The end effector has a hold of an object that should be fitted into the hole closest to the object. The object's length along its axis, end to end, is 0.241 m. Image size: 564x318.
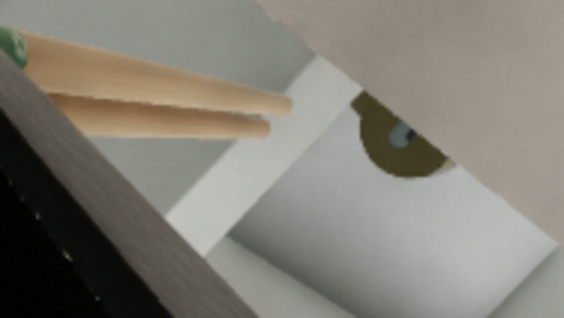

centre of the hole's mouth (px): [407, 129]
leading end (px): [272, 117]
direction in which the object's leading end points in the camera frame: [0.25, 0.14, 0.96]
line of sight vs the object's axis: 12°
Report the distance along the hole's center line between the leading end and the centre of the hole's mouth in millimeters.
Hard to tell from nearly end-on: about 118 to 164 mm. A side view would help.
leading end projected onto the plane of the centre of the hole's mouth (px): [381, 124]
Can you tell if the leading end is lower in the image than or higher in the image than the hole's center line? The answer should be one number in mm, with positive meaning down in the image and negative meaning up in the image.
-2
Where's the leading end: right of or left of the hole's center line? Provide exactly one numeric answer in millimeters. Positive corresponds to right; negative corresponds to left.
-8
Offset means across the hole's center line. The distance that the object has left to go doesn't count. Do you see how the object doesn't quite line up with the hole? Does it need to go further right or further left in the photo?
It needs to go further right.
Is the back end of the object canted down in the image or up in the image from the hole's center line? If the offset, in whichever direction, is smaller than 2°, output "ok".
ok
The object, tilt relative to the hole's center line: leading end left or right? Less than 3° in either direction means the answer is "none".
left
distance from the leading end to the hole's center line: 8 mm
